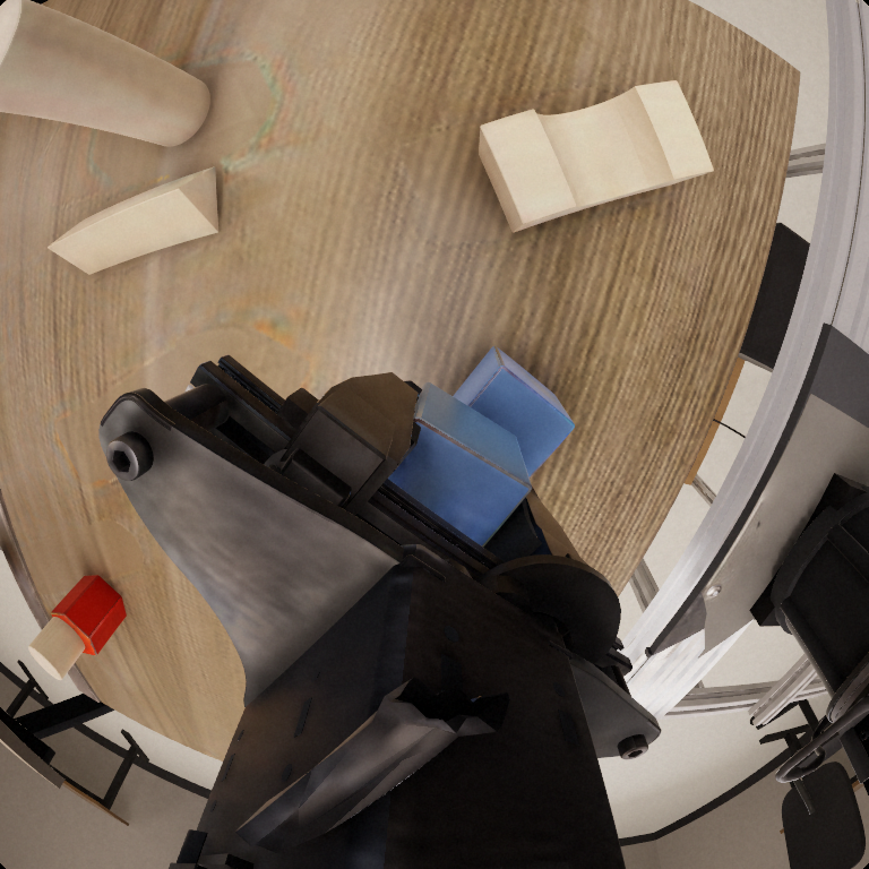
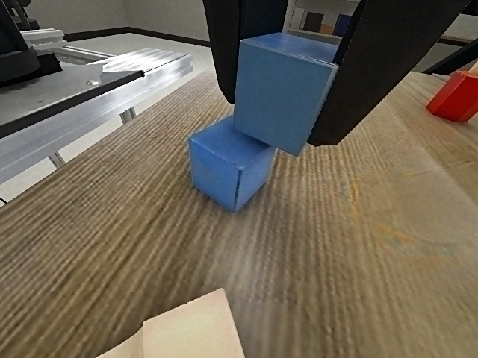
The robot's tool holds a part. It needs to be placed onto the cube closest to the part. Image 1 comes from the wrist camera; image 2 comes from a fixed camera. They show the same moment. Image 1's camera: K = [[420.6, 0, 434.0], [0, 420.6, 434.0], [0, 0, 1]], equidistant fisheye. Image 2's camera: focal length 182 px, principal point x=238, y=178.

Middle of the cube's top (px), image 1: x=507, y=436
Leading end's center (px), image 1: x=442, y=450
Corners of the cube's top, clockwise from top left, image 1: x=501, y=363, x=579, y=426, x=511, y=499, x=434, y=446
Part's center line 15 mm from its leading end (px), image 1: x=440, y=474
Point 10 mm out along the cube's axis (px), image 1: x=511, y=451
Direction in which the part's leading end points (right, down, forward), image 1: [0.06, -0.36, 0.93]
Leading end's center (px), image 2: x=278, y=127
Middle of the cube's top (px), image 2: x=235, y=136
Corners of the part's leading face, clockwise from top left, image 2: x=230, y=128, x=263, y=105, x=320, y=126, x=299, y=159
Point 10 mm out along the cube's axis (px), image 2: x=237, y=114
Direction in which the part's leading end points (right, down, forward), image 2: [-0.11, 0.68, 0.73]
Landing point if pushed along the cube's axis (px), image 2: x=275, y=137
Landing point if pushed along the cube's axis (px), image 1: x=443, y=442

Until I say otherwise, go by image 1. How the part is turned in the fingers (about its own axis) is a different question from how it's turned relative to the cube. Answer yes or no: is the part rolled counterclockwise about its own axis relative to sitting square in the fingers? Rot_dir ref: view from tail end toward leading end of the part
Yes

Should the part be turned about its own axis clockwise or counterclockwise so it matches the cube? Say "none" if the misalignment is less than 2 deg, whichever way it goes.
Clockwise

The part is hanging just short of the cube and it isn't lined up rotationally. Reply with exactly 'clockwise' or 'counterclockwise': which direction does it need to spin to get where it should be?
clockwise

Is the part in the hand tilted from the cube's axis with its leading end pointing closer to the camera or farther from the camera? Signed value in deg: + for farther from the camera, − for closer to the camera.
2

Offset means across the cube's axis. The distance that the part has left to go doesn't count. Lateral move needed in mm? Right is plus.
18 mm

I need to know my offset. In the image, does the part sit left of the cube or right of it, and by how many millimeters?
Left of it, 18 mm

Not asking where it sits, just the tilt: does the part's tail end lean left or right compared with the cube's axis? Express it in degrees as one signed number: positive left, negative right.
0

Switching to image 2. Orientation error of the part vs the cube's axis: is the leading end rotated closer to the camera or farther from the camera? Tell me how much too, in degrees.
2 deg farther

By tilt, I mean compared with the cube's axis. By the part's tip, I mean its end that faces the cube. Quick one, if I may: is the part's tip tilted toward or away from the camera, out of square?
Away

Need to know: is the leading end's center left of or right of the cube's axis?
Right
